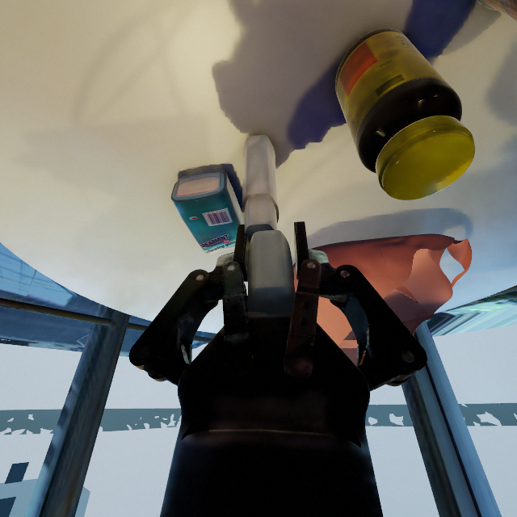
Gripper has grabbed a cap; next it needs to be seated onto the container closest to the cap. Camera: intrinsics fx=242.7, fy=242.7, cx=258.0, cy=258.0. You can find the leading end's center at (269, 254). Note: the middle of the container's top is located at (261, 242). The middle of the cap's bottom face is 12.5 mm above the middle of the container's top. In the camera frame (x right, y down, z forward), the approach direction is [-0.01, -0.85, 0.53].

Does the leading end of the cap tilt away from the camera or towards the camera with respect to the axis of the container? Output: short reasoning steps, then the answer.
Leading end at (269, 254)
30 mm back along its center line: (271, 290)
If it were straight, that would be at (271, 294)
The difference has a component of 3.4 px towards the camera
At about 0.65 px/mm, that's 3.4 / 0.65 = 5.2 mm
Its rear end leans asin(5.2 / 30) = 10° that way, so its leading end points away from the camera
Answer: away

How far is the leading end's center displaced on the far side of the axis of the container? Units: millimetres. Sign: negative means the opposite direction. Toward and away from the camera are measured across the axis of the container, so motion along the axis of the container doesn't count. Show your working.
Leading end at (269, 254), container at (261, 242)
Gap along the axis ≈ 12.5 mm
Pushed straight on, it lands at (268, 240)
Its miss has a component of 1.7 px towards the camera
Scale that way ≈ 0.81 px/mm
Offset = 1.7 / 0.81 = 2.1 mm
Answer: -2.1

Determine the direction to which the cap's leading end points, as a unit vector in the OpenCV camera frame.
[-0.01, -0.75, 0.67]
